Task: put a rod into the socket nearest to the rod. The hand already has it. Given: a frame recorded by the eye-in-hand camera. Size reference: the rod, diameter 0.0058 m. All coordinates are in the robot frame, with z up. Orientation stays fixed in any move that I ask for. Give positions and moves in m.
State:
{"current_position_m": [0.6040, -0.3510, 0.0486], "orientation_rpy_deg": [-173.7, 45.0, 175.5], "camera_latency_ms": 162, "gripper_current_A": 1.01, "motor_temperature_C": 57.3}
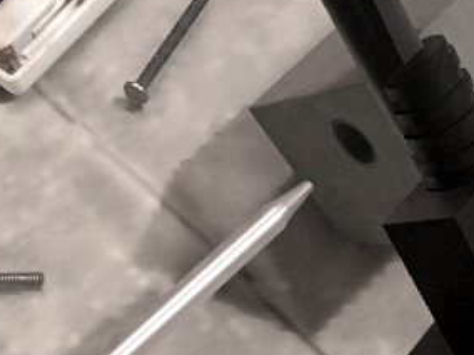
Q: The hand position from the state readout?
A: [0.6040, -0.3510, 0.0486]
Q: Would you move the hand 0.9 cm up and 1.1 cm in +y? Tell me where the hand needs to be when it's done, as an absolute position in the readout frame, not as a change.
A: [0.6040, -0.3400, 0.0576]
